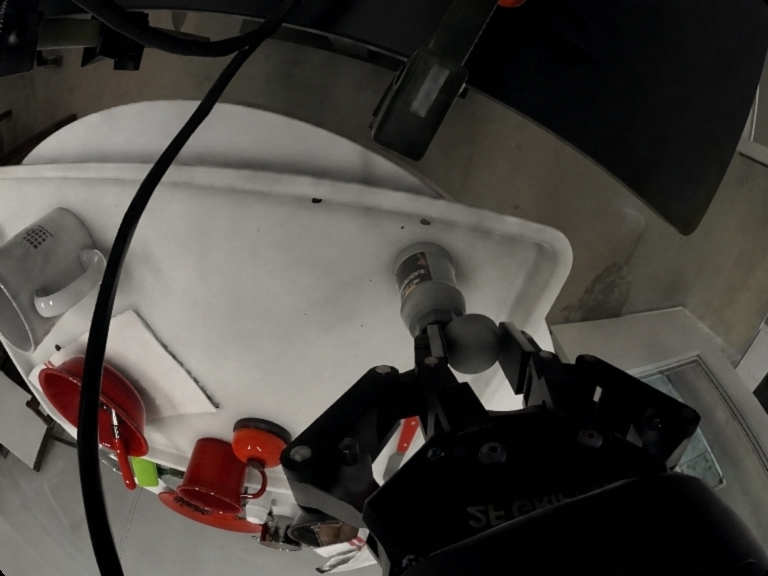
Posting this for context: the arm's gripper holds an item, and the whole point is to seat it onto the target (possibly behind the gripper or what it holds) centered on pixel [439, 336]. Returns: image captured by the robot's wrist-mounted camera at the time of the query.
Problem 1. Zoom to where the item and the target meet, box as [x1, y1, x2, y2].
[390, 260, 530, 400]
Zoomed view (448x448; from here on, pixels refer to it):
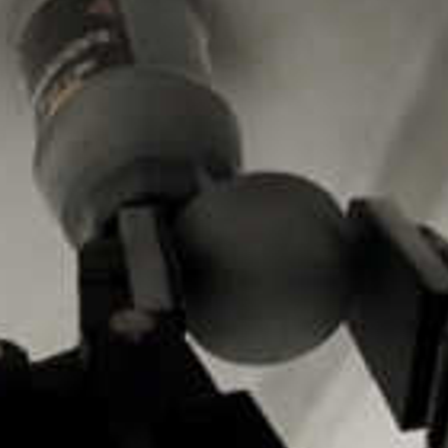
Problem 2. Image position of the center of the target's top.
(159, 244)
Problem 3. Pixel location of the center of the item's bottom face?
(257, 258)
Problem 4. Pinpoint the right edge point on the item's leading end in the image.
(350, 230)
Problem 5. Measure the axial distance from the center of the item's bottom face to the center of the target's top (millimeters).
8.7
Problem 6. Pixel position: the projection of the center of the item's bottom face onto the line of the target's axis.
(168, 280)
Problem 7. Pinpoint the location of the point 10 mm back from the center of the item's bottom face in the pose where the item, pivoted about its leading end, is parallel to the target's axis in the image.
(272, 303)
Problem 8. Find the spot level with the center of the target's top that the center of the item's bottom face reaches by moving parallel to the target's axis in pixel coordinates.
(245, 222)
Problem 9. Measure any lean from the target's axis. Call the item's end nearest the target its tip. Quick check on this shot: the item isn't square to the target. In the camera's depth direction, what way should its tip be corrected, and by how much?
Toward the camera, 13°
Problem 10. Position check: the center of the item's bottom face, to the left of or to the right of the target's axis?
right
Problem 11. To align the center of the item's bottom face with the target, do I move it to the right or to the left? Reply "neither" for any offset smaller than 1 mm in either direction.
left
